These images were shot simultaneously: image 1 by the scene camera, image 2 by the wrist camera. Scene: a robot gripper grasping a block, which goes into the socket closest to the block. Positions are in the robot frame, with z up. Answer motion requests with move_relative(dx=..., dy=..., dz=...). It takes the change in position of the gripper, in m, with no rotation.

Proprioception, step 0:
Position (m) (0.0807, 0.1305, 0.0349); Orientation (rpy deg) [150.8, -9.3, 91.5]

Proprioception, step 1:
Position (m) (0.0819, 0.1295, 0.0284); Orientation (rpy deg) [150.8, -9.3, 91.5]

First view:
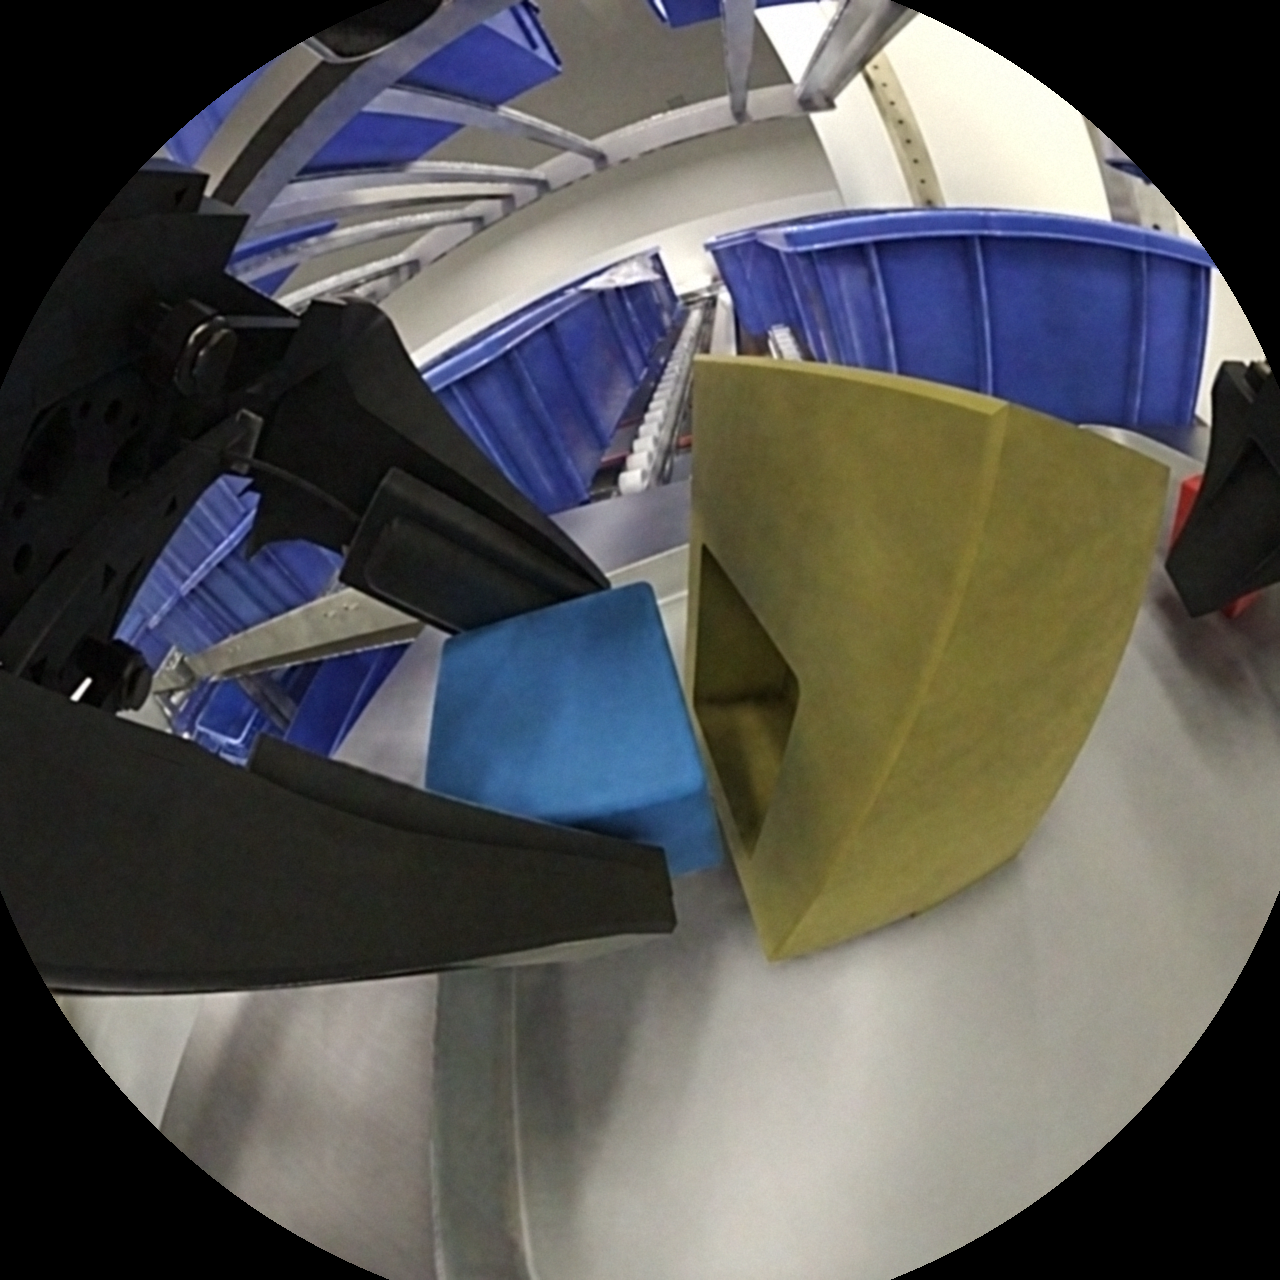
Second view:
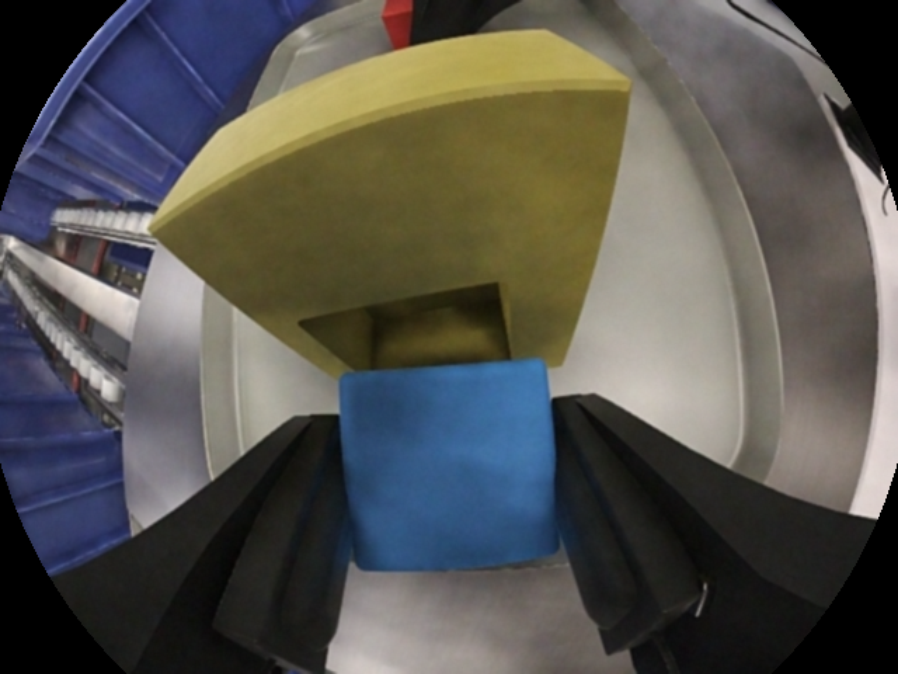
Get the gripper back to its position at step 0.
move_relative(dx=-0.0012, dy=0.0010, dz=0.0065)
